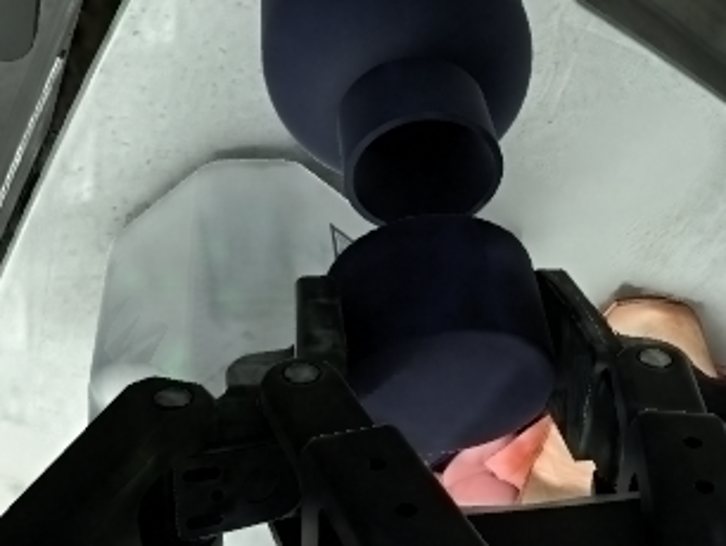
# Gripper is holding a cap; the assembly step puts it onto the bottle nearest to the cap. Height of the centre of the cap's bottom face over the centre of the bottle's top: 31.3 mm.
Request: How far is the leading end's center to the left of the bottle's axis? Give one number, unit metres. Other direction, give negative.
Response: 0.0036

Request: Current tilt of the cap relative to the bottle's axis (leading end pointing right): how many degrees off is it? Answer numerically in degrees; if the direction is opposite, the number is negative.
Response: 1
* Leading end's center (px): x=428, y=284
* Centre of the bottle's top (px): x=424, y=176
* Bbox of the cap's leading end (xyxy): [323, 210, 531, 346]
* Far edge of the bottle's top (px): x=434, y=232
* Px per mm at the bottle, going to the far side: 3.3
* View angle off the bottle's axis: 43°
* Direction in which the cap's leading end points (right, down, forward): [-0.01, -0.75, 0.66]
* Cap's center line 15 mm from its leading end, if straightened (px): x=438, y=344
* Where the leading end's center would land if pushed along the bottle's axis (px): x=408, y=179
